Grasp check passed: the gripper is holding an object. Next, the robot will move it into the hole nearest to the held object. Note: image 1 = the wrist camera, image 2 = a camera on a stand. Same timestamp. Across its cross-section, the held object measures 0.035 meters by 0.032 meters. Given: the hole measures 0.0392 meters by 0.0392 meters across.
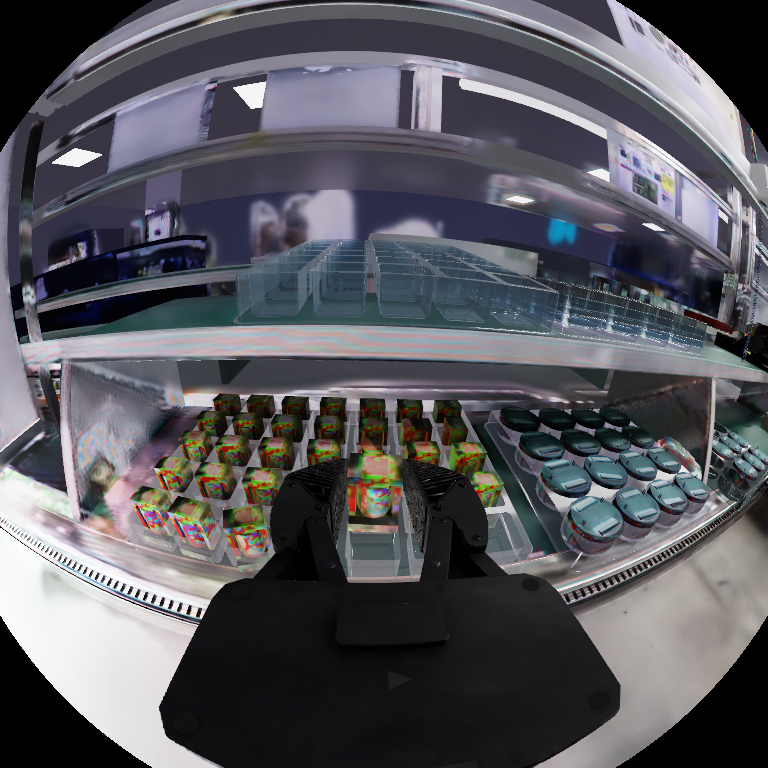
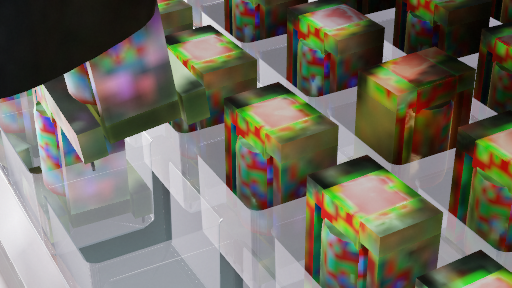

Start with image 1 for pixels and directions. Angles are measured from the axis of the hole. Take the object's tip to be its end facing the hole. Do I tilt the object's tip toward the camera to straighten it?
Yes.

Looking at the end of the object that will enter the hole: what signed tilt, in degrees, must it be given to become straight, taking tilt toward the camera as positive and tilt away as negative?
8°

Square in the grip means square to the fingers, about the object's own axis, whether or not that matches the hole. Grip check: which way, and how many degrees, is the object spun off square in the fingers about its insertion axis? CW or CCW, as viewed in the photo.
CW 2°

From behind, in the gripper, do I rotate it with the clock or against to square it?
against

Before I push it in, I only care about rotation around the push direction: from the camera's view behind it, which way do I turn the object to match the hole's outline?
Counterclockwise

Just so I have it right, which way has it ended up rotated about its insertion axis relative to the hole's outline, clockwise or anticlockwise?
Clockwise

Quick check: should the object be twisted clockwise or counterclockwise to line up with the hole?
counterclockwise

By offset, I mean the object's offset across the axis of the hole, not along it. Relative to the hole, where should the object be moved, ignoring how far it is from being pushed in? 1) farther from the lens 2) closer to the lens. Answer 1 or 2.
2

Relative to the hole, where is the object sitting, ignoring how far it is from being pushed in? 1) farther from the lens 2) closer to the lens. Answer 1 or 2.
1
